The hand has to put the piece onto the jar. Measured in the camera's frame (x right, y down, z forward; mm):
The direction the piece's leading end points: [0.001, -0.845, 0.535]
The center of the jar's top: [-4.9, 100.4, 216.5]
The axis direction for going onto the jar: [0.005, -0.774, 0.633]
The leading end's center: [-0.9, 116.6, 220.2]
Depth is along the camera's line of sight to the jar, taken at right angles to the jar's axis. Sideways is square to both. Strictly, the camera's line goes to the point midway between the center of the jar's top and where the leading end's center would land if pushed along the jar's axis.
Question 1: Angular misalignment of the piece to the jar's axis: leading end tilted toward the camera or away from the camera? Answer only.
Toward
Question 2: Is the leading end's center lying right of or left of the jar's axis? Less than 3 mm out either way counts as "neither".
Right
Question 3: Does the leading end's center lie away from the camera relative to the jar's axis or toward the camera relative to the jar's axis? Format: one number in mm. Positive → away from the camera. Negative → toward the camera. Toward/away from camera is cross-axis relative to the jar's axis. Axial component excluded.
13.0
